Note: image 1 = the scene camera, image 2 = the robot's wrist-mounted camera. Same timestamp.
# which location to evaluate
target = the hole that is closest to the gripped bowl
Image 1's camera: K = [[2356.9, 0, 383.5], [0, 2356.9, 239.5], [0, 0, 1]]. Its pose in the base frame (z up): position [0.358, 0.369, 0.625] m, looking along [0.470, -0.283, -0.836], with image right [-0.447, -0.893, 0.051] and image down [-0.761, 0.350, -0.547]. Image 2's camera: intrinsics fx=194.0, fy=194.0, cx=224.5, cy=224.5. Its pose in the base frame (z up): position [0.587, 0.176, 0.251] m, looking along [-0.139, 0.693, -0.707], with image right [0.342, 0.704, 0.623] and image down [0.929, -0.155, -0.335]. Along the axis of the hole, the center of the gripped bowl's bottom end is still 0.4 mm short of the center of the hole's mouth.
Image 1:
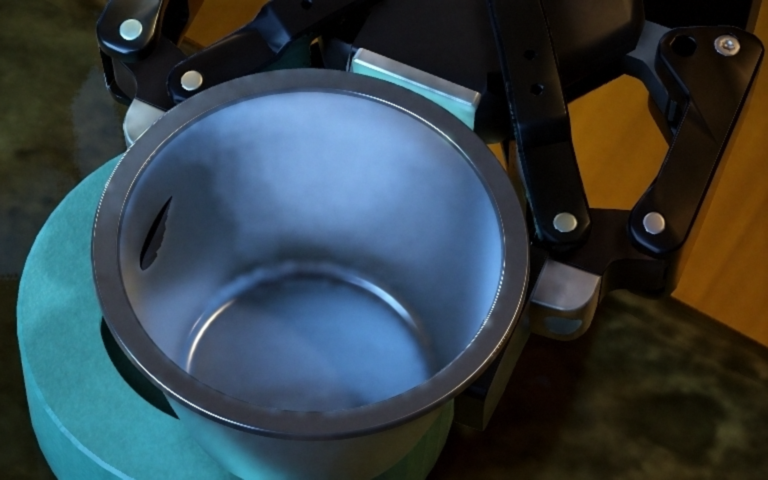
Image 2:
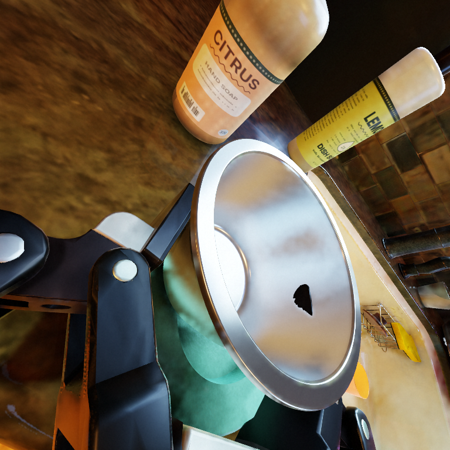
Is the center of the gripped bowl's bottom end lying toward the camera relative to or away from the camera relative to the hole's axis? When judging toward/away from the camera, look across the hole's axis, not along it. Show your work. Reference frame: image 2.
Image 2: leading end at (211, 271), hole at (231, 310)
Image 1: leading end at (306, 380), hole at (243, 304)
Let g be the gap along the axis, d the offset away from image 2's camera, and s the offset downward in image 2
s ≈ -22.6 mm
In image 2 it looks -10.4 mm out along the axis: 0.65 g + 0.76 d + 0.11 s = -10.4
In image 1 it looks 14.3 mm across the axis (right is positive): -0.99 d - 0.17 s = 14.3
Solving: g = 0.2 mm, d = -10.6 mm
So: toward
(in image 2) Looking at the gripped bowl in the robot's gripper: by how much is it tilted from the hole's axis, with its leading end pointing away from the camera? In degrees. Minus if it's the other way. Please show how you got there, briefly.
Leading end at (211, 271)
50 mm back along its center line: (284, 251)
If it were straight, that would be at (283, 251)
The difference has a component of 0.4 px away from the camera
At about 1.45 px/mm, that's 0.4 / 1.45 = 0.3 mm
Its tail end leans asin(0.3 / 50) = 0° that way
So: 0
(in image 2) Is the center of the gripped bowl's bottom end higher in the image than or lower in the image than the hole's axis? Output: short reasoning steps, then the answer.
Leading end at (211, 271), hole at (231, 310)
Gap along the axis ≈ 0.4 mm
Pushed straight in, it lands at (211, 271)
Its miss has a component of 41.2 px up in the image
Scale that way ≈ 1.82 px/mm
Offset = 41.2 / 1.82 = 22.6 mm
So: higher
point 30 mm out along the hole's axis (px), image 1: (243, 233)
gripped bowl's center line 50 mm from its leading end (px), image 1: (310, 262)
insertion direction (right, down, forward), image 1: [-0.05, 0.55, 0.84]
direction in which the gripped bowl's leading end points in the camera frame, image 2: [-0.63, 0.33, 0.70]
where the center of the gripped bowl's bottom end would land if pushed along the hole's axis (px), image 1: (306, 381)
